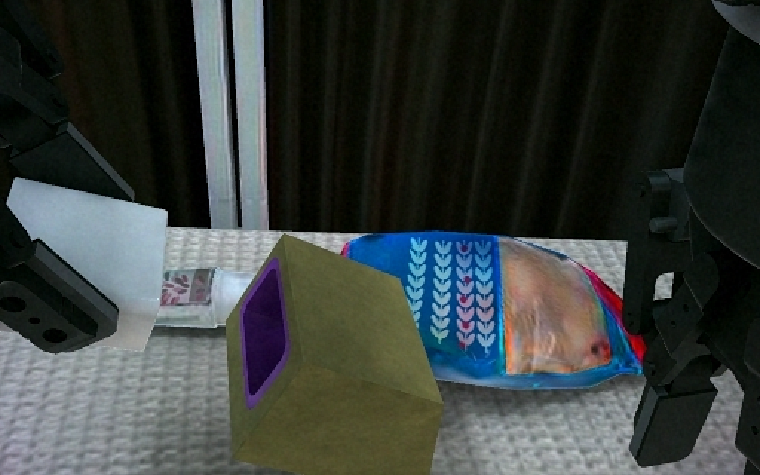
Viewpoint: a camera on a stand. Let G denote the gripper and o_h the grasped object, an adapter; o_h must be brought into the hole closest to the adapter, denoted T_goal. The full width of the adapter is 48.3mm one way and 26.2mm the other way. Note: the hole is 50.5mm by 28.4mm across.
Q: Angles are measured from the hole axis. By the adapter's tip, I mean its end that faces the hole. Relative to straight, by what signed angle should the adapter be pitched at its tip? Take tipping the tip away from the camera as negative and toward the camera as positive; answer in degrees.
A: -5°
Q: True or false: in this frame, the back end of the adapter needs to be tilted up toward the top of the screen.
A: True
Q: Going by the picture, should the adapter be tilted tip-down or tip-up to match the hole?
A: tip-down
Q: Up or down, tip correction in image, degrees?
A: Down 8°
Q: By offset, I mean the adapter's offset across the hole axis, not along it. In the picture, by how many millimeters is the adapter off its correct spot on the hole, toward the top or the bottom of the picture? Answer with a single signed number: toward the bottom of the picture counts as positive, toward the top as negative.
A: -5 mm
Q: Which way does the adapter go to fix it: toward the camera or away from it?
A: Away from the camera, 15 mm.
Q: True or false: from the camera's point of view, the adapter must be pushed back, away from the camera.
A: True
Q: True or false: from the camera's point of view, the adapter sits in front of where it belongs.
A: True
